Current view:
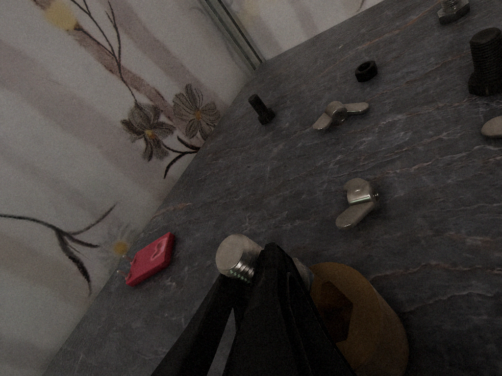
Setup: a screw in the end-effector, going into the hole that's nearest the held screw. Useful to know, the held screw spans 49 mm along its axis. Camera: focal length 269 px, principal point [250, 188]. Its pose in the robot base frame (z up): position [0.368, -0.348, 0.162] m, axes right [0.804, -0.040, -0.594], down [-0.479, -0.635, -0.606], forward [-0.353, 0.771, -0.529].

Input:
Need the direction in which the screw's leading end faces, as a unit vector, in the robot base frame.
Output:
[0.02, 0.10, -1.00]
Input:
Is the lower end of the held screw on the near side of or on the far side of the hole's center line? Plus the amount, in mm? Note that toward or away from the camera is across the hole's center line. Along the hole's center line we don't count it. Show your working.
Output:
Leading end at [297, 292], hole at [322, 312]
Gap along the axis ≈ 12.3 mm
Pushed straight in, it lands at [309, 302]
Its miss has a component of 16.2 px to the far side
Scale that way ≈ 1.92 px/mm
Offset = 16.2 / 1.92 = 8.4 mm
=> far side, 8.4 mm
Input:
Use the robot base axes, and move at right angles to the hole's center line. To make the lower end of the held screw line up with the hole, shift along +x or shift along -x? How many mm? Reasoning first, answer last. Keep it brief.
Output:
Move toward the bottom of the picture ≈ 0.3 mm, along [-0.79, -0.61, 0.00]
Move to the far side ≈ -8.4 mm, along [-0.61, 0.79, 0.00]
x: 0.3 × -0.79 + -8.4 × -0.61 = 4.9 mm
=> +x, 4.9 mm
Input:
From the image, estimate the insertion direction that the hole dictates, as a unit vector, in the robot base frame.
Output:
[0.00, 0.00, -1.00]
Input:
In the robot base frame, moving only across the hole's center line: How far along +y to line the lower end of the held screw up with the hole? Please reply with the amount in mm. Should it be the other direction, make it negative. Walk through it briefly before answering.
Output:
Move toward the bottom of the picture ≈ 0.3 mm, along [-0.79, -0.61, 0.00]
Move to the far side ≈ -8.4 mm, along [-0.61, 0.79, 0.00]
y: 0.3 × -0.61 + -8.4 × 0.79 = -6.8 mm
=> -6.8
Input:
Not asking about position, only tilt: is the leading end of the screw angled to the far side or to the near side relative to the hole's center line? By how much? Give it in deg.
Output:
far side, 4°
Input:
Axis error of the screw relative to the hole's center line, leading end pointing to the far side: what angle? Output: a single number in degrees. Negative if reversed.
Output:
4
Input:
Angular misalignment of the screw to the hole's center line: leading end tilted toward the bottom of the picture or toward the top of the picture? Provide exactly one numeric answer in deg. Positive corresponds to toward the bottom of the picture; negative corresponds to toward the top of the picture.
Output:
-4
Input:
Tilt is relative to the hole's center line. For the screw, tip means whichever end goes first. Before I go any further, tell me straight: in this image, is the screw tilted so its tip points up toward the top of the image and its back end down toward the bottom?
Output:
Yes
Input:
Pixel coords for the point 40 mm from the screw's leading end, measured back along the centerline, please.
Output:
[244, 260]
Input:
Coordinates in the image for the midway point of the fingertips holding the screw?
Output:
[260, 263]
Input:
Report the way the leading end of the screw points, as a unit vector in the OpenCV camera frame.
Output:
[0.60, 0.53, 0.60]
